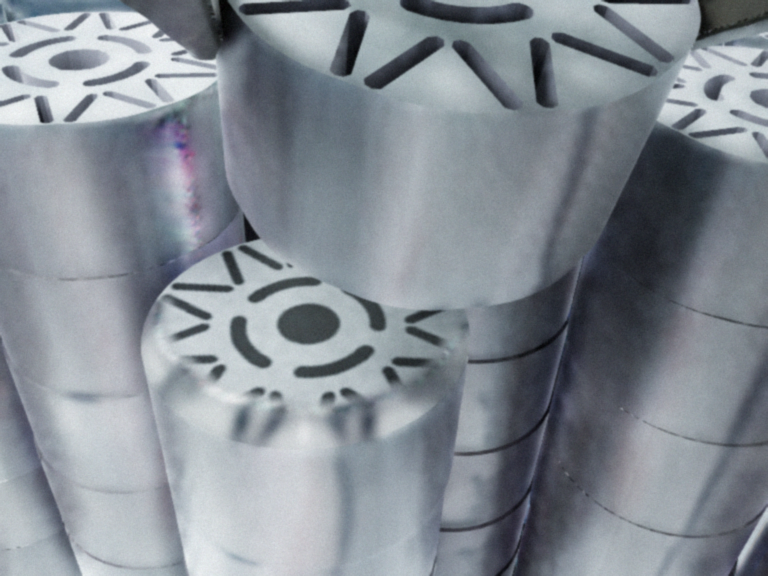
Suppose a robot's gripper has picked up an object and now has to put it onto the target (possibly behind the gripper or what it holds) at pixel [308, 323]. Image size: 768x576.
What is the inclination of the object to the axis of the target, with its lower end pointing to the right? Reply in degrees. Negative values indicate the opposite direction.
-3
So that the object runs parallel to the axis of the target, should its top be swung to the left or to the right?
left
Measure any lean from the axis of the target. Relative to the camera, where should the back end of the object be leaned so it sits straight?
Away from the camera
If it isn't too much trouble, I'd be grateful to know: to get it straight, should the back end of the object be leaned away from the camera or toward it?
Away
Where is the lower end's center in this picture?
[420, 156]
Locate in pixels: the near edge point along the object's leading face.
[424, 310]
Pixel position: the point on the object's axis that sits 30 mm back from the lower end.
[445, 18]
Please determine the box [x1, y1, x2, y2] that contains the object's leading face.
[225, 44, 607, 308]
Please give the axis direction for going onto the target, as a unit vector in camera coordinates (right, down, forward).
[-0.04, 0.79, 0.61]
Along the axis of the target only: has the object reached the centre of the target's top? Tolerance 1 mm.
no
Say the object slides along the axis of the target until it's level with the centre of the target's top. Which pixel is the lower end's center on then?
[407, 325]
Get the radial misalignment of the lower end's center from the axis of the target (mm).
23 mm
